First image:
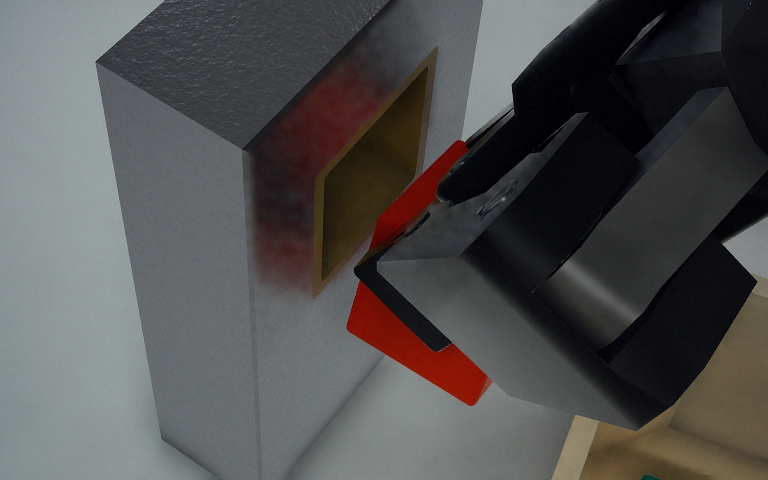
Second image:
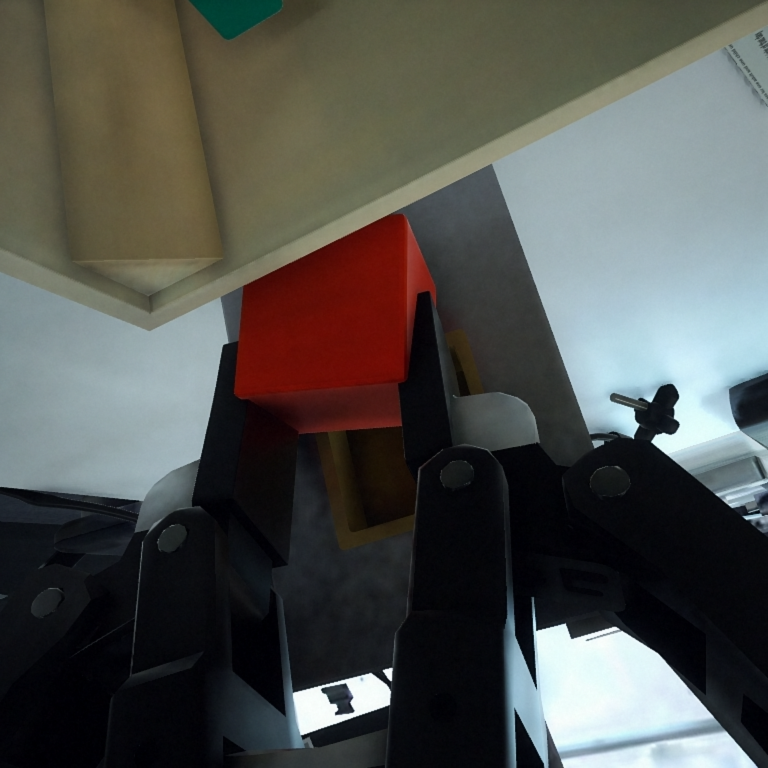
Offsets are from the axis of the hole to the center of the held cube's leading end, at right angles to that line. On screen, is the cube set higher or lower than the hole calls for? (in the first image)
lower
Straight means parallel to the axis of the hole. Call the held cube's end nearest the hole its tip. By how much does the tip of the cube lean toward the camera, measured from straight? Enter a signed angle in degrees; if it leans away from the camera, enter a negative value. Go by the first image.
2°
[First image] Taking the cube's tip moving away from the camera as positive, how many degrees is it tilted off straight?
-2°
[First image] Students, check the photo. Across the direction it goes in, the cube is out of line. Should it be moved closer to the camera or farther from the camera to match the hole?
Closer
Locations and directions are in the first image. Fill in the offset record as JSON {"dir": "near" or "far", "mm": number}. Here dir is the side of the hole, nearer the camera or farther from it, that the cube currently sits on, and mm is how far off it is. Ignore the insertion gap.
{"dir": "far", "mm": 15.3}
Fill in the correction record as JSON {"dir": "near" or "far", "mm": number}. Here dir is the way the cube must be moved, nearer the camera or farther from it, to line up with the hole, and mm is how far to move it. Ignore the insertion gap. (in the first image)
{"dir": "near", "mm": 15.3}
